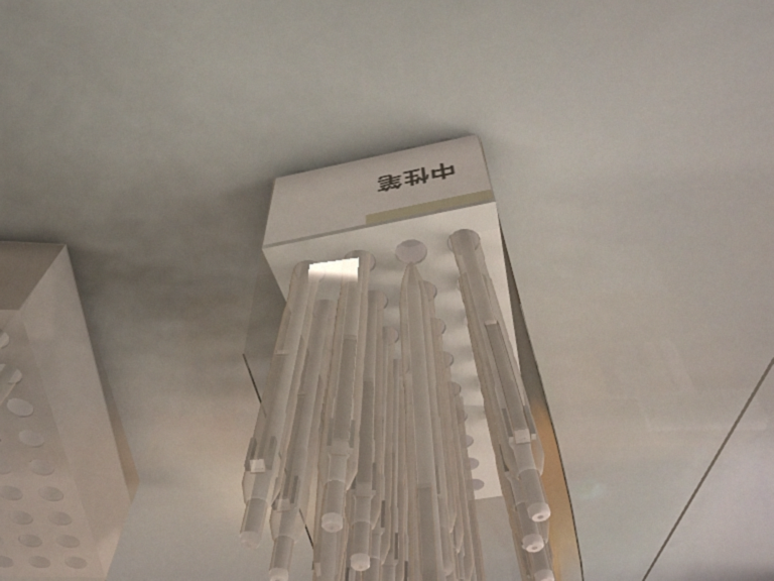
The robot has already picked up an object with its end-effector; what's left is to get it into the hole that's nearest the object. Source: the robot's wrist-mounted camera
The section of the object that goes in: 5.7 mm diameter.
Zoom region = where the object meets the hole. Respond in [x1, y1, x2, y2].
[360, 220, 480, 340]
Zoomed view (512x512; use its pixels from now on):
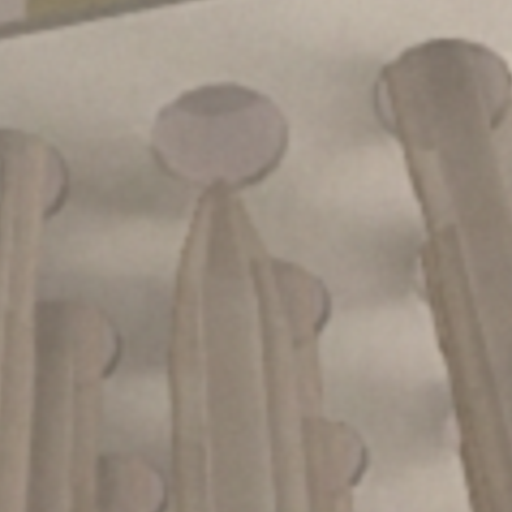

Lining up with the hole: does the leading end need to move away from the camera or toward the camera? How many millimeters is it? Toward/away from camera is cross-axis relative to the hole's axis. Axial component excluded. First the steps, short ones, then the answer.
Leading end at [218, 178], hole at [219, 139]
Gap along the axis ≈ 1.4 mm
Pushed straight in, it lands at [217, 166]
Its miss has a component of 27.6 px away from the camera
Scale that way ≈ 10.28 px/mm
Offset = 27.6 / 10.28 = 2.7 mm
Answer: Toward, 2.7 mm

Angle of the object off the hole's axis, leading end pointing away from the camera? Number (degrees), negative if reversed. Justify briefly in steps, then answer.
Leading end at [218, 178]
30 mm back along its center line: [238, 464]
If it were straight, that would be at [241, 458]
The difference has a component of 5.7 px away from the camera
At about 10.41 px/mm, that's 5.7 / 10.41 = 0.5 mm
Its tail end leans asin(0.5 / 30) = 1° that way, so its leading end points toward the camera
Answer: -1

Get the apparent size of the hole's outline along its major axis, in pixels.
127 px

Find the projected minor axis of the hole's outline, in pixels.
99 px

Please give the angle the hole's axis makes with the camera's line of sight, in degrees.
38 deg
